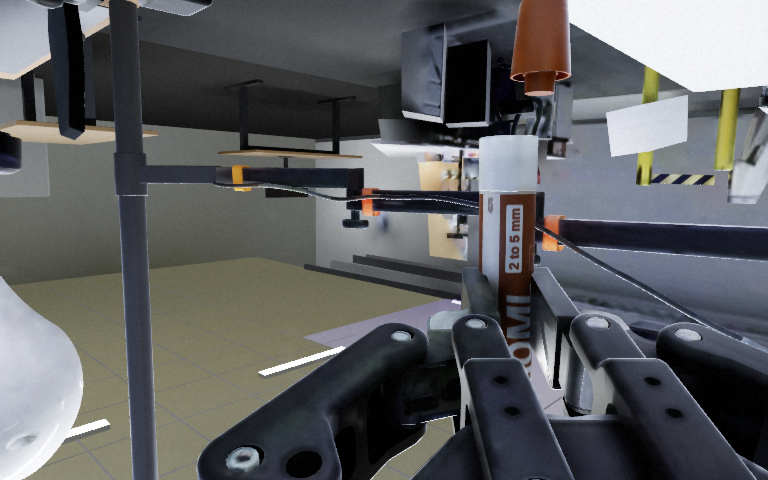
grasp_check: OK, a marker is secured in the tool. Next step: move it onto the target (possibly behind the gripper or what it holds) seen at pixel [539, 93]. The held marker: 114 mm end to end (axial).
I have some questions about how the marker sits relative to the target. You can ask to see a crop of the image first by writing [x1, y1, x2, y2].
[390, 80, 570, 260]
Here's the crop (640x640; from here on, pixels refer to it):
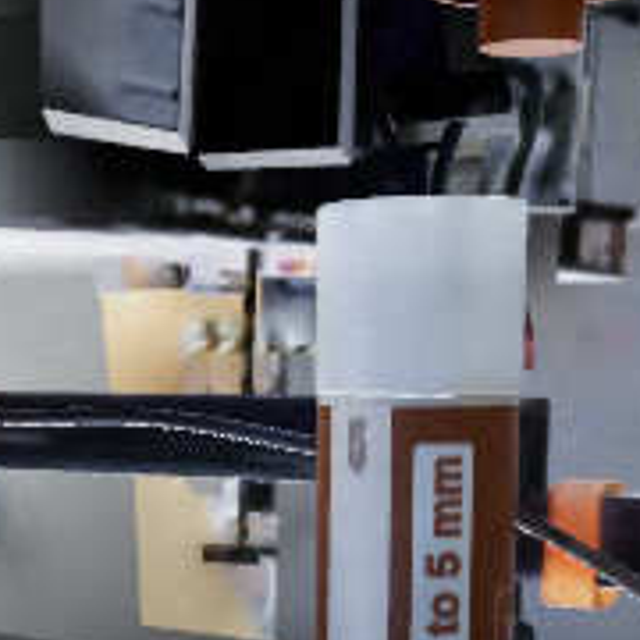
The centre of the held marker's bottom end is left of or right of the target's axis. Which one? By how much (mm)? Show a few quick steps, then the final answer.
Leading end at (421, 203), target at (530, 48)
Gap along the axis ≈ 14.5 mm
Pushed straight on, it lands at (427, 33)
Its miss has a component of 103.8 px left
Scale that way ≈ 11.71 px/mm
Offset = 103.8 / 11.71 = 8.9 mm
Answer: Left, 8.9 mm
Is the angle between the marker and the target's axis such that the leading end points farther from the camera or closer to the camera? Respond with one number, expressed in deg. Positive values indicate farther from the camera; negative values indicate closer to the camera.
0
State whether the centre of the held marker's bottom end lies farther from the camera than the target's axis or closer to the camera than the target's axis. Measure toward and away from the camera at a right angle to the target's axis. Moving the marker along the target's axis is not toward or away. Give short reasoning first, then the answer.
Leading end at (421, 203), target at (530, 48)
Gap along the axis ≈ 14.5 mm
Pushed straight on, it lands at (427, 33)
Its miss has a component of 18.3 px closer to the camera
Scale that way ≈ 1.93 px/mm
Offset = 18.3 / 1.93 = 9.5 mm
Answer: Closer
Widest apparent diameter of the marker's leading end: 209 px
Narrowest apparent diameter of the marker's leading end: 16 px
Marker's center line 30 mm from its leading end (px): (414, 544)
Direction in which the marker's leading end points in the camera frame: [-0.01, -0.99, -0.12]
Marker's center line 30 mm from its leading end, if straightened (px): (408, 544)
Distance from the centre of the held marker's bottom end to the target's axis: 13.0 mm
